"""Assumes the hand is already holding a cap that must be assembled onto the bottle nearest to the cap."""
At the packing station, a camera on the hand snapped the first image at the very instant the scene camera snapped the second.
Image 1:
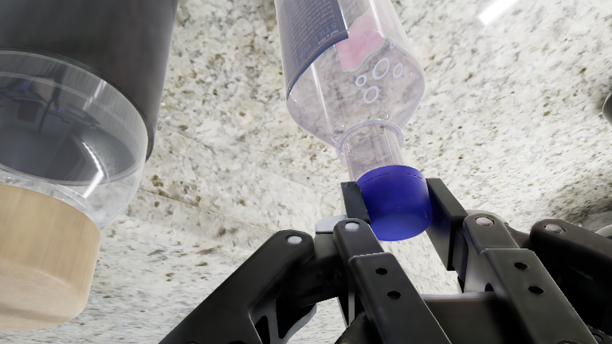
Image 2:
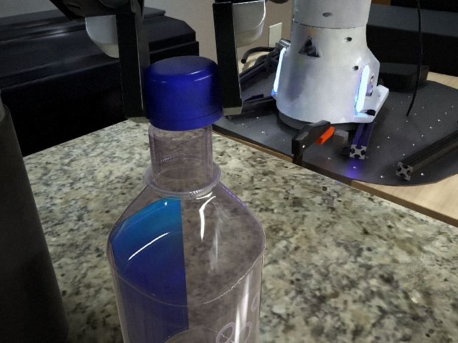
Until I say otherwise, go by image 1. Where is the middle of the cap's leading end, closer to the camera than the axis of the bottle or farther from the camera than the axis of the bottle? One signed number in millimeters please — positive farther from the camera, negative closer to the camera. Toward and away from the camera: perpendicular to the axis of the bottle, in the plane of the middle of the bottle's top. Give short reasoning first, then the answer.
Image 1: leading end at (389, 186), bottle at (379, 181)
Image 2: leading end at (186, 114), bottle at (180, 128)
Let g be the gap along the axis, d the offset away from image 1's camera, and s the offset to the right in image 1
s ≈ 3.3 mm
In image 1 it looks 3.0 mm out along the axis: 0.83 g + 0.56 d - 0.01 s = 3.0
In image 2 it looks 5.2 mm out along the axis: 0.91 g - 0.41 d + 0.08 s = 5.2
Solving: g = 4.7 mm, d = -1.6 mm
Answer: -1.6
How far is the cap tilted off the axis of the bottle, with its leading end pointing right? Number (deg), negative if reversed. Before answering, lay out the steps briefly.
Leading end at (389, 186)
10 mm back along its center line: (392, 206)
If it were straight, that would be at (395, 205)
The difference has a component of 2.3 px left
At about 2.5 px/mm, that's 2.3 / 2.5 = 0.9 mm
Its tail end leans asin(0.9 / 10) = 5° that way, so its leading end points right
Answer: 5
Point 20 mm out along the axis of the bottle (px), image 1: (390, 220)
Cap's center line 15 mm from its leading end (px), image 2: (181, 77)
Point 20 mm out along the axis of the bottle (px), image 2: (177, 78)
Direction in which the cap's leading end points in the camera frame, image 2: [0.08, 0.85, 0.52]
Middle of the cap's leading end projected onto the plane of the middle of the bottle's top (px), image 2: (187, 125)
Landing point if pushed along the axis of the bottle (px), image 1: (386, 177)
